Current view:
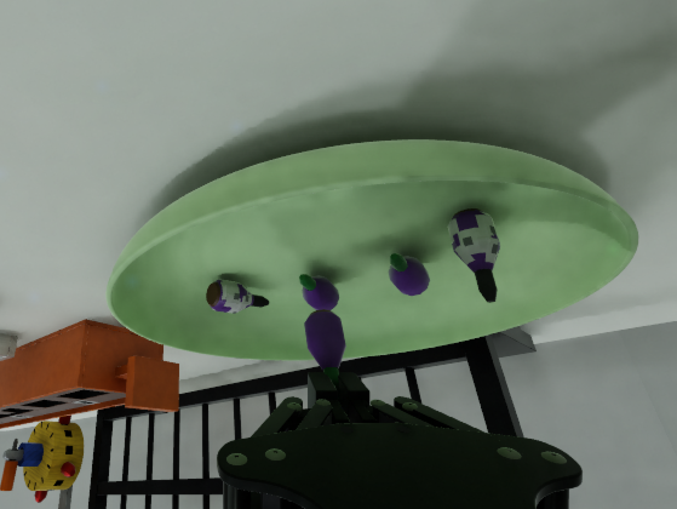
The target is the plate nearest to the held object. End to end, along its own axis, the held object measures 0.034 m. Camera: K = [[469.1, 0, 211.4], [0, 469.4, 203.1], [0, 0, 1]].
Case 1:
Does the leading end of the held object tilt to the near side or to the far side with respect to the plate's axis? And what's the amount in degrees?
far side, 9°

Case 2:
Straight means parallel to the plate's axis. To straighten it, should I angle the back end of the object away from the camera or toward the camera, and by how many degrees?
Away from the camera, 9 degrees
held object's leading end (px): (321, 315)
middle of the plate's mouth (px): (344, 308)
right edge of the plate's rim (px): (606, 281)
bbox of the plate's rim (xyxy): [111, 181, 629, 359]
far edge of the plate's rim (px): (348, 357)
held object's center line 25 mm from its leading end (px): (331, 374)
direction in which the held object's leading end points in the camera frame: [-0.01, -0.77, 0.64]
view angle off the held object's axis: 64°
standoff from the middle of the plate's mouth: 2 mm
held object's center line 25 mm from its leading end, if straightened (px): (330, 377)
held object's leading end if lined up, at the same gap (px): (345, 312)
